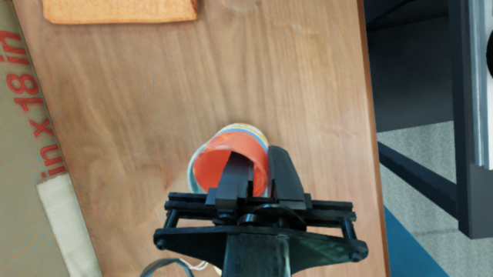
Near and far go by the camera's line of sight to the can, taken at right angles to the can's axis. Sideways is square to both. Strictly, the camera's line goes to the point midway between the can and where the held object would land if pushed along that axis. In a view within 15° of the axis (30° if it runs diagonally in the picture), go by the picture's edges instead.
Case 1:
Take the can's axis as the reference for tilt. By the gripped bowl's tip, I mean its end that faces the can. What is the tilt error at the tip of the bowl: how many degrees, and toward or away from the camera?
25° toward the camera

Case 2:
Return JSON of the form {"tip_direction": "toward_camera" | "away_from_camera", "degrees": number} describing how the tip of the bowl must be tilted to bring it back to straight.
{"tip_direction": "away_from_camera", "degrees": 25}

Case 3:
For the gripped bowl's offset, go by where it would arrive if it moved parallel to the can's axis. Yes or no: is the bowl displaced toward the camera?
Yes

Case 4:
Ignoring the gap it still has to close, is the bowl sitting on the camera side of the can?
Yes
